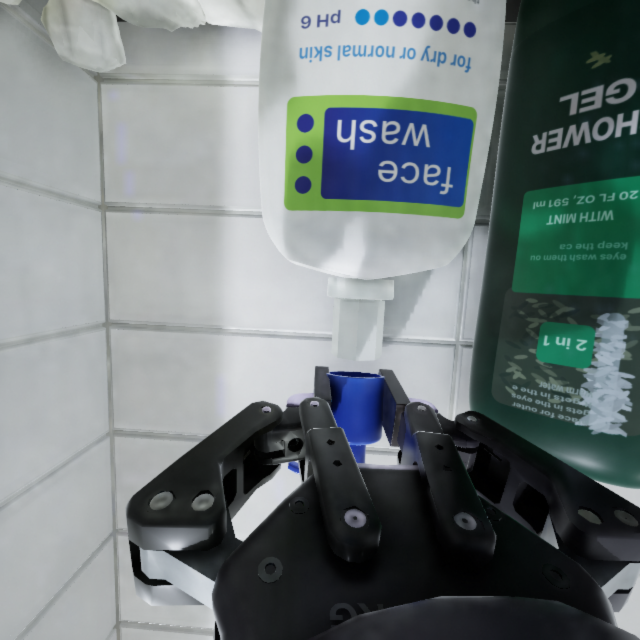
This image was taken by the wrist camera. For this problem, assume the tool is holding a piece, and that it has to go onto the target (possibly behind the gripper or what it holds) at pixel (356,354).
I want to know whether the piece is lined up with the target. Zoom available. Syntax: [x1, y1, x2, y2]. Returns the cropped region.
[280, 340, 410, 470]
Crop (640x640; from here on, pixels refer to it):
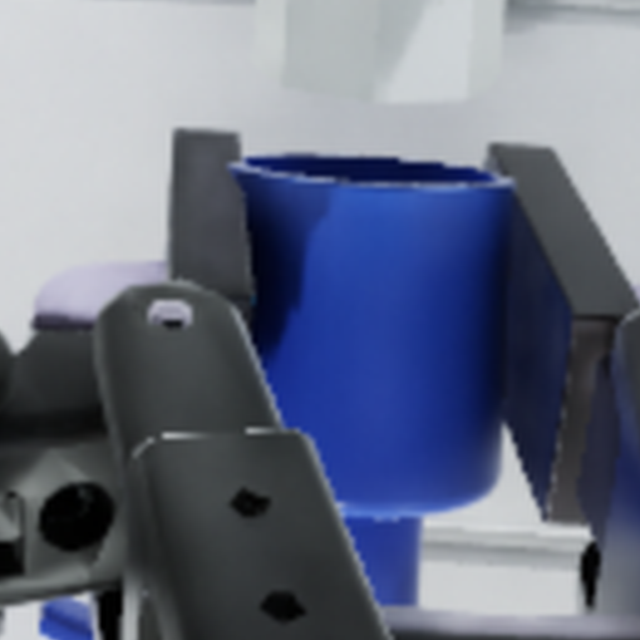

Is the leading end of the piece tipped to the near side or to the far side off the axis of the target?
far side

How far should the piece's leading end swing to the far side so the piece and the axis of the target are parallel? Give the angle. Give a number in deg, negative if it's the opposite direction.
-10

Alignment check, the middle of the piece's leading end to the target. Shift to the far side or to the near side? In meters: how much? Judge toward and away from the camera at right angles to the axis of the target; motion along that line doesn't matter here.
Unclear from this view: somewhere between 0.004 m to the near side and 0.006 m to the far side. I'd look again from closer, or from another side.

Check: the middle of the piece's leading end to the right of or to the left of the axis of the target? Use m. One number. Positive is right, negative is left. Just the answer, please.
0.000

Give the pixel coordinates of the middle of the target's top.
(374, 73)

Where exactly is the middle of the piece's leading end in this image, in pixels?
(369, 168)

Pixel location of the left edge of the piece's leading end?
(222, 159)

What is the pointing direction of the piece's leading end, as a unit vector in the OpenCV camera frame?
[0.05, -1.00, 0.06]

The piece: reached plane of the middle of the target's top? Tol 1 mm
no

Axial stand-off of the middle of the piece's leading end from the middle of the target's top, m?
0.010 m

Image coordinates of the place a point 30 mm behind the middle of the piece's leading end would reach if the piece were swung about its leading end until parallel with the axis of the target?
(352, 444)

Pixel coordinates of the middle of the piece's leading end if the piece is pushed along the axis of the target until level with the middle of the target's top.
(374, 73)
